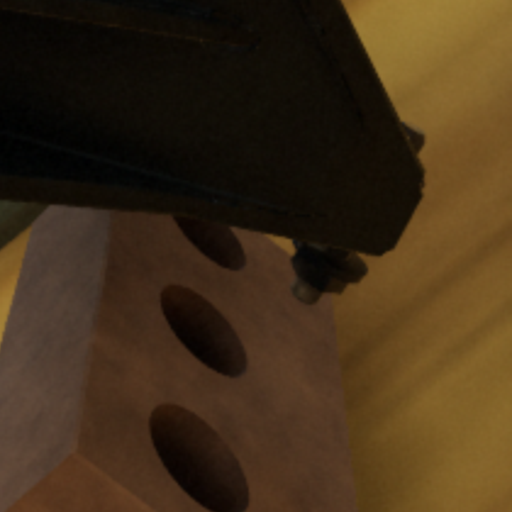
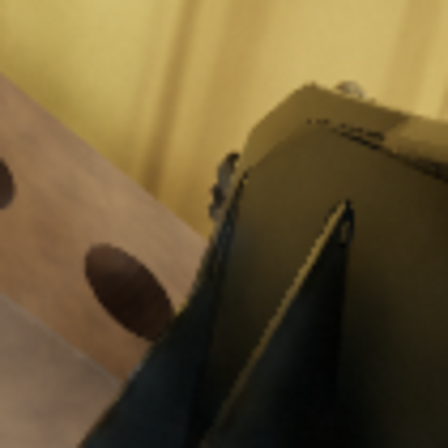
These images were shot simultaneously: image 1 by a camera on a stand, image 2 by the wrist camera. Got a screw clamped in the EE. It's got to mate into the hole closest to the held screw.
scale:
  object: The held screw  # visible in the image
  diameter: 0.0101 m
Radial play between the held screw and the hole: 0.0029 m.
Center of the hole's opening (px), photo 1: (203, 329)
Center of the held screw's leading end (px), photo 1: (302, 296)
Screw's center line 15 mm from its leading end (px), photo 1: (362, 206)
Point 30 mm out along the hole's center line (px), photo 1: (362, 191)
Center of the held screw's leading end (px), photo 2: (218, 217)
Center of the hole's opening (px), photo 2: (131, 291)
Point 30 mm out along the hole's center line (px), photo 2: (292, 143)
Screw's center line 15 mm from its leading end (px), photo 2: (290, 150)
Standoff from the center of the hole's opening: 14 mm
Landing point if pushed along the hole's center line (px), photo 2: (147, 282)
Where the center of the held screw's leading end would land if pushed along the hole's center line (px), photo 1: (229, 358)

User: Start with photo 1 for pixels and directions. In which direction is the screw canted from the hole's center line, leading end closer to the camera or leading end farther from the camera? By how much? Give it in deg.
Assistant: 1° farther

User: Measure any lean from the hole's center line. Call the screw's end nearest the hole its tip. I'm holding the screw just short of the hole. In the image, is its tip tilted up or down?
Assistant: Down

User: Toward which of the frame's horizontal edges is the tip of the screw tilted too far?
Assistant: Toward the bottom edge
